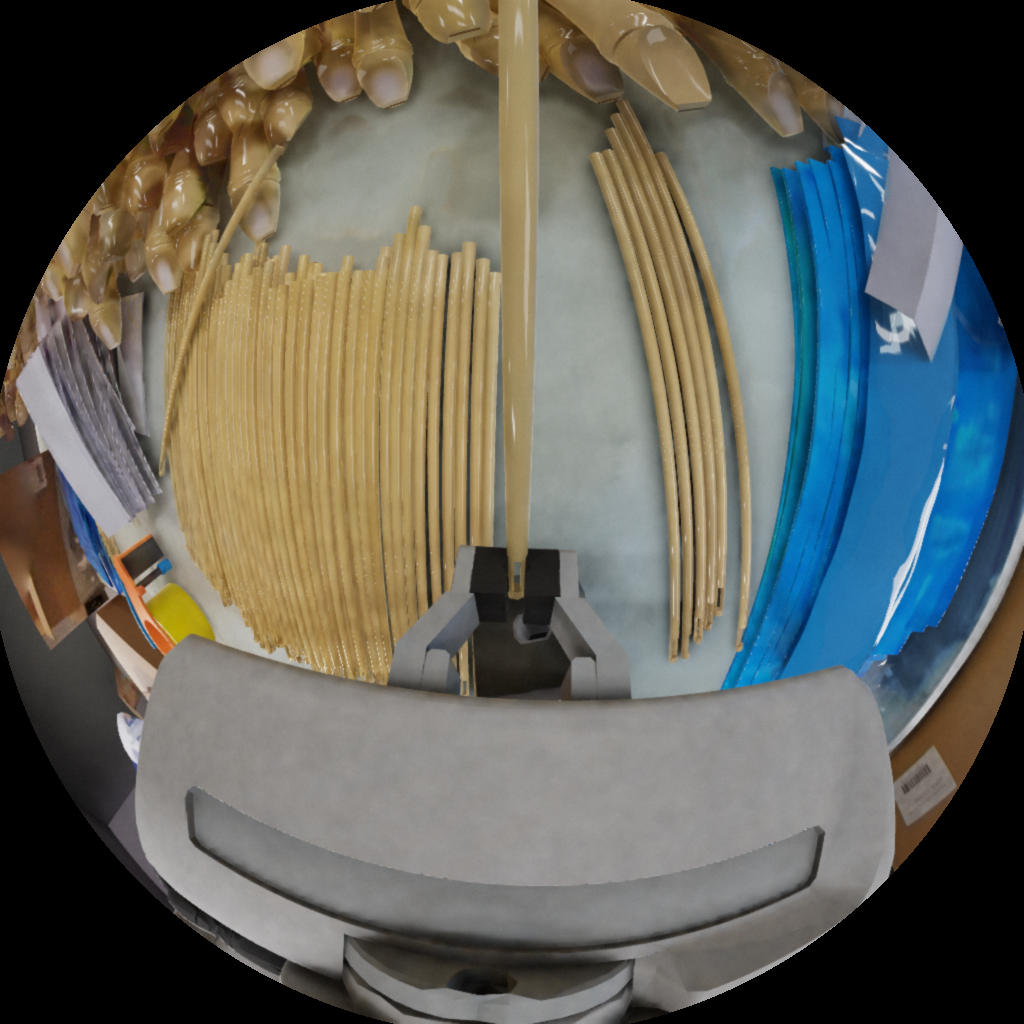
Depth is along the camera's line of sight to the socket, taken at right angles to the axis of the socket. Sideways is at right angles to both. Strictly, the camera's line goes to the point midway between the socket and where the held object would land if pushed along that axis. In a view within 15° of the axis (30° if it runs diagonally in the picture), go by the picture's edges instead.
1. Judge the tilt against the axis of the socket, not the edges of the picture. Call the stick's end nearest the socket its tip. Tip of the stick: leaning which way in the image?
Left
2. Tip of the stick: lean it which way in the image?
Right
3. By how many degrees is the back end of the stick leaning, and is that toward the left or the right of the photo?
15°, toward the right.
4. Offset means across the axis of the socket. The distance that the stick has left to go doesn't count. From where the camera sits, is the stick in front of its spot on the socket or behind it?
behind
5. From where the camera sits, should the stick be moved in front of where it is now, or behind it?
in front
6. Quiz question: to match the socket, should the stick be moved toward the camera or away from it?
Toward it
